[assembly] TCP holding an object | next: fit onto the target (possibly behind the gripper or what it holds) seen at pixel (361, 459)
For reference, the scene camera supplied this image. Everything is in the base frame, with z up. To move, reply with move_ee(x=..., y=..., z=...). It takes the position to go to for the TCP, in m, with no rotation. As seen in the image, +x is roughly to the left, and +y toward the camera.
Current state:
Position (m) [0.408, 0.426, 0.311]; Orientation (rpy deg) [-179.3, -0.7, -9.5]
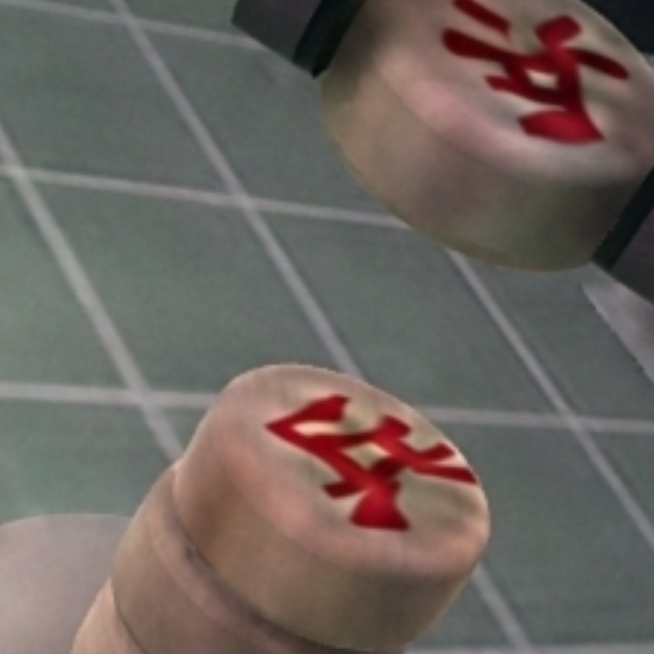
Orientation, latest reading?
[-179.3, -0.7, -9.5]
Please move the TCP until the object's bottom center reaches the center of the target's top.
move_ee(x=0.403, y=0.422, z=0.281)
